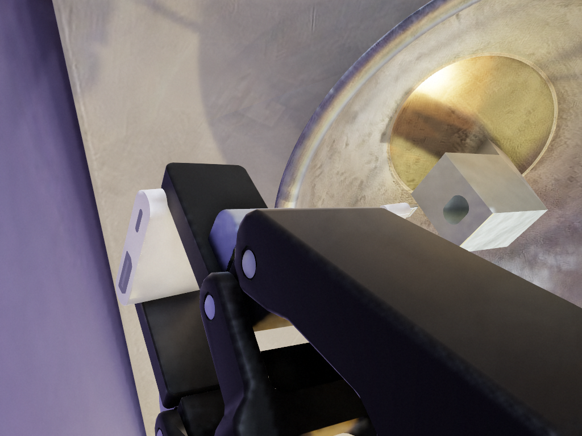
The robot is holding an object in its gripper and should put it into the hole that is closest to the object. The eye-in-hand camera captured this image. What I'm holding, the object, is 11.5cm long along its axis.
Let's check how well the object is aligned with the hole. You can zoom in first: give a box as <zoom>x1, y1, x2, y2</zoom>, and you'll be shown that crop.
<zoom>350, 150, 480, 280</zoom>
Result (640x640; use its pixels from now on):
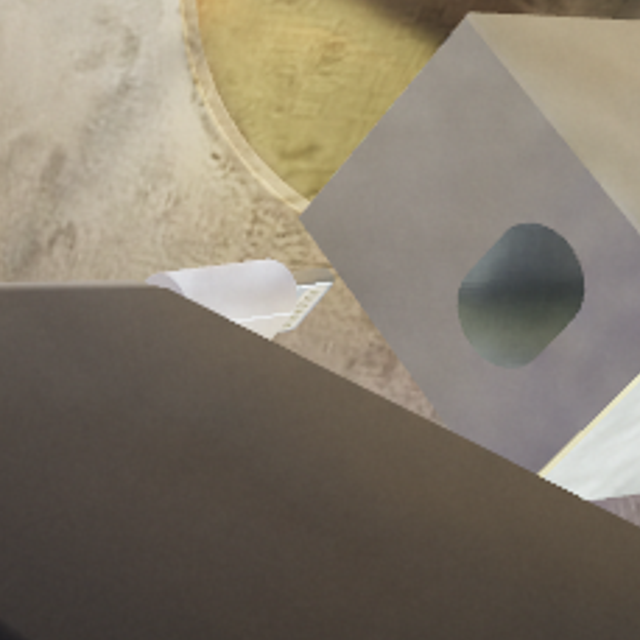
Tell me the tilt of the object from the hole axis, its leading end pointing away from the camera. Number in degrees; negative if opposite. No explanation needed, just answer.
3
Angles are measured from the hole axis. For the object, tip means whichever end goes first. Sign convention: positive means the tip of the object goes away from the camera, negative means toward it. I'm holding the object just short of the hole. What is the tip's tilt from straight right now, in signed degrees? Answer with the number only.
3
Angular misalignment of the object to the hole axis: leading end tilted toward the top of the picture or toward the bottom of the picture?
up
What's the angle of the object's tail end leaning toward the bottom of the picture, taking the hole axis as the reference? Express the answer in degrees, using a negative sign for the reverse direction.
4
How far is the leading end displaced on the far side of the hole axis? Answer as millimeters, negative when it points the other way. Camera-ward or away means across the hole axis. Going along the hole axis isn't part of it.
3.5
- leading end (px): (312, 298)
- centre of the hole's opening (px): (519, 295)
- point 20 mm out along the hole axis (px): (361, 304)
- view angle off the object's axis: 38 deg
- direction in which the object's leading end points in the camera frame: [0.77, -0.10, 0.63]
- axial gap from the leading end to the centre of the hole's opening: 21.6 mm
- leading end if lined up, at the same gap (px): (347, 305)
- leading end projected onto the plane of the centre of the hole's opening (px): (484, 289)
